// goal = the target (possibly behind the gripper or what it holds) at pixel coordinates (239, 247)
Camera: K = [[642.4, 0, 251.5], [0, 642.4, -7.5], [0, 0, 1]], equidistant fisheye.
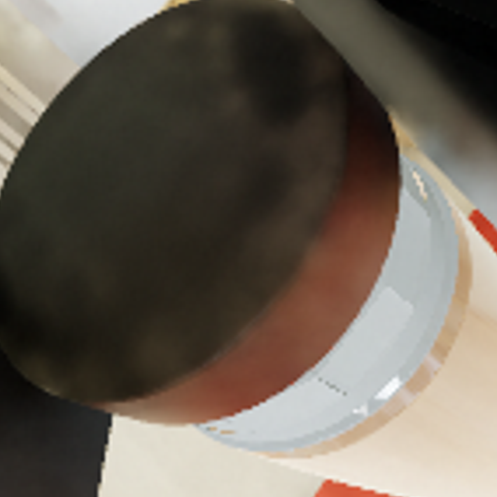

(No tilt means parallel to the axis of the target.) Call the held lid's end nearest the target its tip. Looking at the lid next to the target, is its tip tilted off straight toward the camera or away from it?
Its tip is tilted off away from the camera.

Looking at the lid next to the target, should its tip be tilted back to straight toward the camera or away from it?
Its tip should be tilted back toward the camera.

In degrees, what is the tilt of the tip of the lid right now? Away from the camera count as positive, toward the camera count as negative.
+8°

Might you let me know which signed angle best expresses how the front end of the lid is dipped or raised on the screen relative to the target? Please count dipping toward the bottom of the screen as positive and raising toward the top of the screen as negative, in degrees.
-3°
